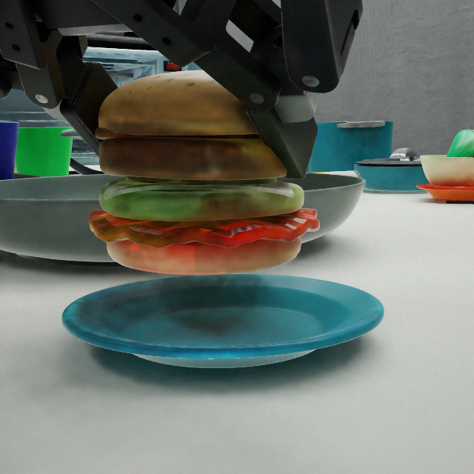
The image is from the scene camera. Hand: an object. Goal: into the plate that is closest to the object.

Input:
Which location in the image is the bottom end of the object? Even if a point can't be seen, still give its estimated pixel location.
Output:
(202, 259)

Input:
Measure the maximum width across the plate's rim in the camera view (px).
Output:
296

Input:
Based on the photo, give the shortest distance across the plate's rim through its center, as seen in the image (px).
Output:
69

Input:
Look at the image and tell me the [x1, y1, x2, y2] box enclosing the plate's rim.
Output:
[74, 275, 370, 344]

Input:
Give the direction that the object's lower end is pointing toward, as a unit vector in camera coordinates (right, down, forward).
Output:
[-0.01, 0.99, 0.15]

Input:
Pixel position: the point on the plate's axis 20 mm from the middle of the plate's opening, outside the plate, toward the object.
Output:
(222, 240)

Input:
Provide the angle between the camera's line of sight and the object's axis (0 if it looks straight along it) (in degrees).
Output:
80

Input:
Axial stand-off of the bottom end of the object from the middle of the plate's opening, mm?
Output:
10.1 mm

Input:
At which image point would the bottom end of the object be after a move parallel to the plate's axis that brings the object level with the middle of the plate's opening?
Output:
(203, 287)

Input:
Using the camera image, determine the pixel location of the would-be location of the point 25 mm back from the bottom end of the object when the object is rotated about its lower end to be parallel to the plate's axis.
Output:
(201, 187)

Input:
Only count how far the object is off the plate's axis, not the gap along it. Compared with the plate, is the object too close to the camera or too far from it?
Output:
Too far

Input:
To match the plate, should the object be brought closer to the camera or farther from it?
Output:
Closer

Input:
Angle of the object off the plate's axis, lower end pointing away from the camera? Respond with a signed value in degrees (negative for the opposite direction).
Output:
0

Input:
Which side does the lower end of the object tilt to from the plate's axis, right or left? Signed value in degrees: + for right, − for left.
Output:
-1
